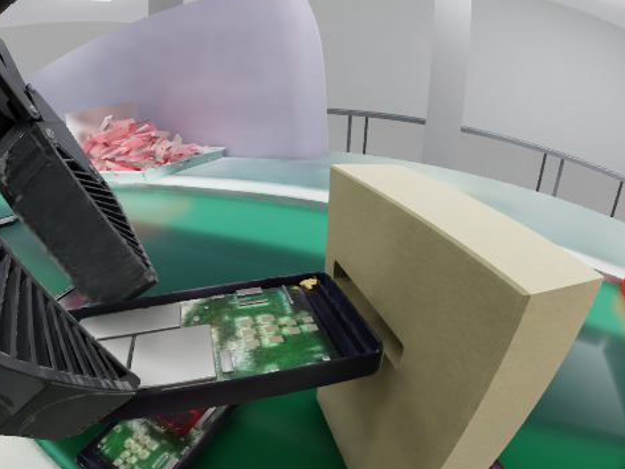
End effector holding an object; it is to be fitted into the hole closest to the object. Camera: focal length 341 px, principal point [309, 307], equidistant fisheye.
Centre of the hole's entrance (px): [362, 306]
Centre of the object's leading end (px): [351, 313]
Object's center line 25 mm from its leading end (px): [275, 327]
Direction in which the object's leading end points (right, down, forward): [0.95, -0.15, 0.26]
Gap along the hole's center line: 3.3 mm
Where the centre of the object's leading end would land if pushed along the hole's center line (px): [360, 312]
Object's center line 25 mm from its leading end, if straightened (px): [275, 326]

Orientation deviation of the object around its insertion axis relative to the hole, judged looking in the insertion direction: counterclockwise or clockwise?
counterclockwise

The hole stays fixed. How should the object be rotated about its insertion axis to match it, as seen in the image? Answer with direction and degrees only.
clockwise 3 degrees

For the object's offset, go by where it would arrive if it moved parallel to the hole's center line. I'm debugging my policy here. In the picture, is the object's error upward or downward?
Downward

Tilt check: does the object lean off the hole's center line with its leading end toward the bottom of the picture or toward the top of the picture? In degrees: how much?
0 degrees
